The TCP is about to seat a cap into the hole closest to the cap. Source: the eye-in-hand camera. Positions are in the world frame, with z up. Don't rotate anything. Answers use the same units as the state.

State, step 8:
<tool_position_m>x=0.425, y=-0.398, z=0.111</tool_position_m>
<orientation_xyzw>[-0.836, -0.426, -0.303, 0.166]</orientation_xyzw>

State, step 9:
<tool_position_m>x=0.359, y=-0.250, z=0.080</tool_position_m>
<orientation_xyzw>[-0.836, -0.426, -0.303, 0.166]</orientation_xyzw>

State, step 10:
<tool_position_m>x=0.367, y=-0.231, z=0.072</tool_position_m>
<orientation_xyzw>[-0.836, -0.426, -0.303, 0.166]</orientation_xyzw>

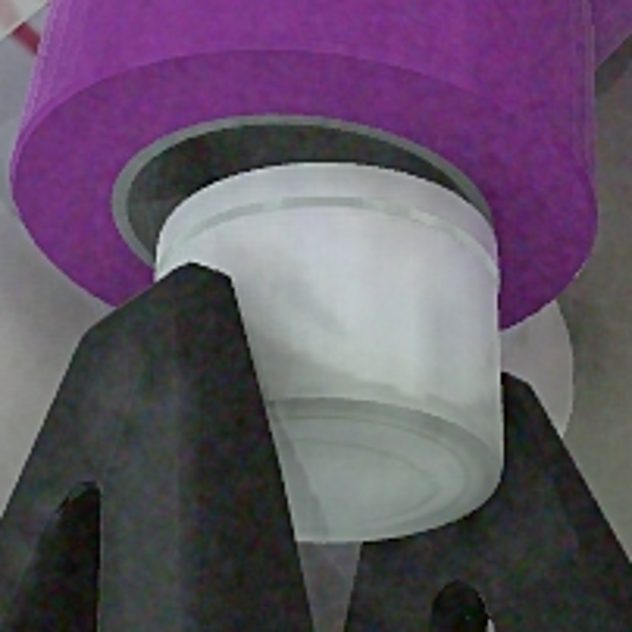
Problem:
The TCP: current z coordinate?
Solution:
0.072 m
